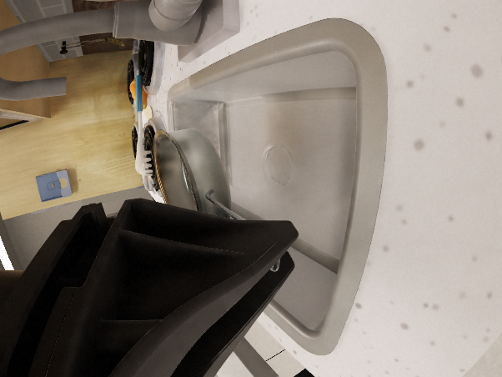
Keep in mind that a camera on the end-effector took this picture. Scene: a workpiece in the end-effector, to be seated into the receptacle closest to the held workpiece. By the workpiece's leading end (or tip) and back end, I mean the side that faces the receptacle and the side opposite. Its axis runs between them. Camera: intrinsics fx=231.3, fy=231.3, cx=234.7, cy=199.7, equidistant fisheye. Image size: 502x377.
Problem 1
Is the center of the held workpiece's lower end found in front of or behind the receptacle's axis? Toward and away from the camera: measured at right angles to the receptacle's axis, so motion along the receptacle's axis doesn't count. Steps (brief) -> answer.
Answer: Leading end at (204, 180), receptacle at (215, 178)
Gap along the axis ≈ 7.3 mm
Pushed straight in, it lands at (212, 178)
Its miss has a component of 3.6 px away from the viewer
Scale that way ≈ 0.5 px/mm
Offset = 3.6 / 0.5 = 7.2 mm
Answer: Behind
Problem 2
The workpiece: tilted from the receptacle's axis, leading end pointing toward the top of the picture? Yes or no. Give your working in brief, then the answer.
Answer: Leading end at (204, 180)
20 mm back along its center line: (182, 187)
If it were straight, that would be at (181, 184)
The difference has a component of 2.5 px toward the bottom of the picture
At about 1.25 px/mm, that's 2.5 / 1.25 = 2.0 mm
Its back end leans asin(2.0 / 20) = 6° that way, so its leading end points toward the top of the picture
Answer: Yes
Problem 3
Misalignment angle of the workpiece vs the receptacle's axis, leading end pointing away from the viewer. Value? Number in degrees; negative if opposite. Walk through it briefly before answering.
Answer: If it were straight, the workpiece would be seen about 68° from end-on
It's seen about 68° from end-on
Its back end leans 68 - 68 = 0°
Answer: 0
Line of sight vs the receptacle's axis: 65°
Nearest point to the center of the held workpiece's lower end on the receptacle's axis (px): (207, 179)
